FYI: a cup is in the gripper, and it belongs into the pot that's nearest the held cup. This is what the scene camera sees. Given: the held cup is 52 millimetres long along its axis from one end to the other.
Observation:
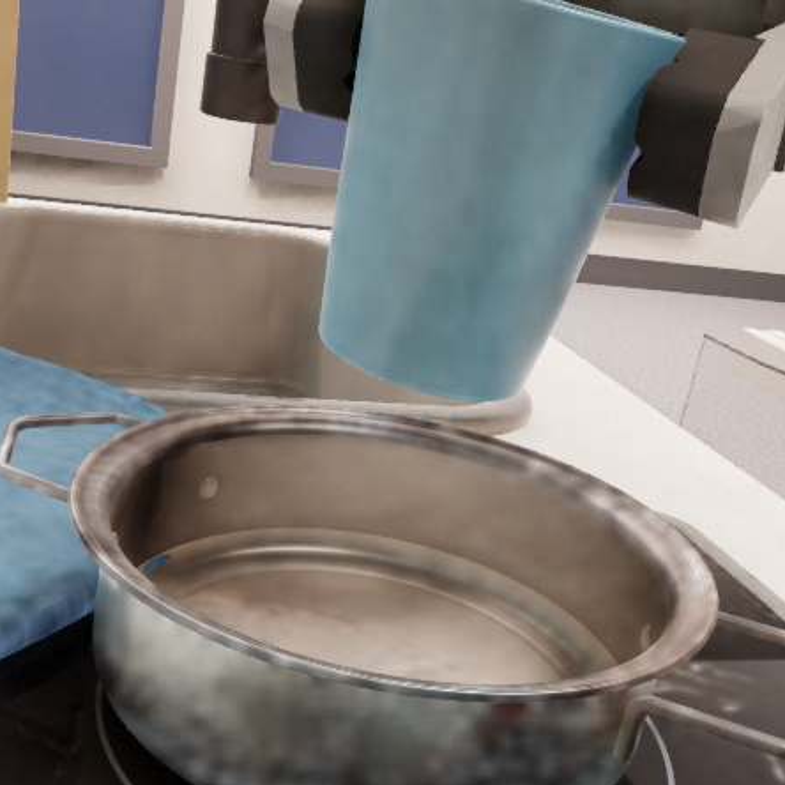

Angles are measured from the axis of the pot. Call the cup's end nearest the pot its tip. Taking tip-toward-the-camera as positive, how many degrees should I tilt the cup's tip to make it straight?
2.7 degrees
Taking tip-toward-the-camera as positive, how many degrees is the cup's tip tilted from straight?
-2.7 degrees
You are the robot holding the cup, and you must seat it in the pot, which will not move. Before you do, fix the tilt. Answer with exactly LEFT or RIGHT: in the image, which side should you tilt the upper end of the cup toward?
LEFT
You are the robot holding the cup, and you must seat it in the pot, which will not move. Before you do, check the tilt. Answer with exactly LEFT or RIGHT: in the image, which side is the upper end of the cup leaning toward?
RIGHT
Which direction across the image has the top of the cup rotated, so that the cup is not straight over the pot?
Right
